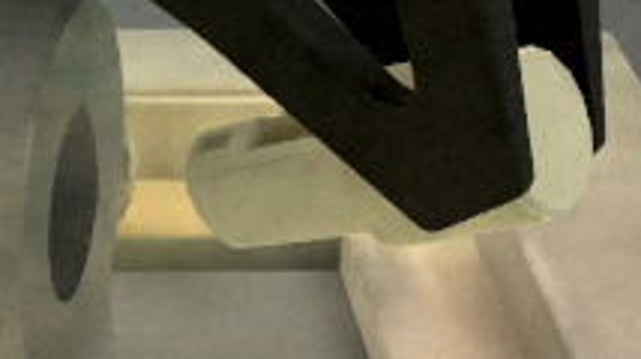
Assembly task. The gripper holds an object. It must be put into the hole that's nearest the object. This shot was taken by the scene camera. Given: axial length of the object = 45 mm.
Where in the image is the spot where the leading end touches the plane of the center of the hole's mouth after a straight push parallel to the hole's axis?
(100, 177)

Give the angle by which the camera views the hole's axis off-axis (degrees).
77

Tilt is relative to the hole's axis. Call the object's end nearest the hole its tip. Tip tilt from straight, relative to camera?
25° away from the camera.

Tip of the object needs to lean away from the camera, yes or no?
No

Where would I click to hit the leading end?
(219, 190)

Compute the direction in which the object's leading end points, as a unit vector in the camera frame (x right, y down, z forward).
[-0.80, 0.14, 0.58]

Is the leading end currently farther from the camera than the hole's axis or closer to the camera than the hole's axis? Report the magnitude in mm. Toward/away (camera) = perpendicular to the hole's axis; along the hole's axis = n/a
11.6 mm farther

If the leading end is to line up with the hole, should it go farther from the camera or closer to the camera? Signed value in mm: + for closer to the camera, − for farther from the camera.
11.6

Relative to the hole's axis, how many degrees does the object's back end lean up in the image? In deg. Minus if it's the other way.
13

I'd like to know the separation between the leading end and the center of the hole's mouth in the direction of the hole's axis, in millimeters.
14.0

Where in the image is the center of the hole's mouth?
(74, 203)
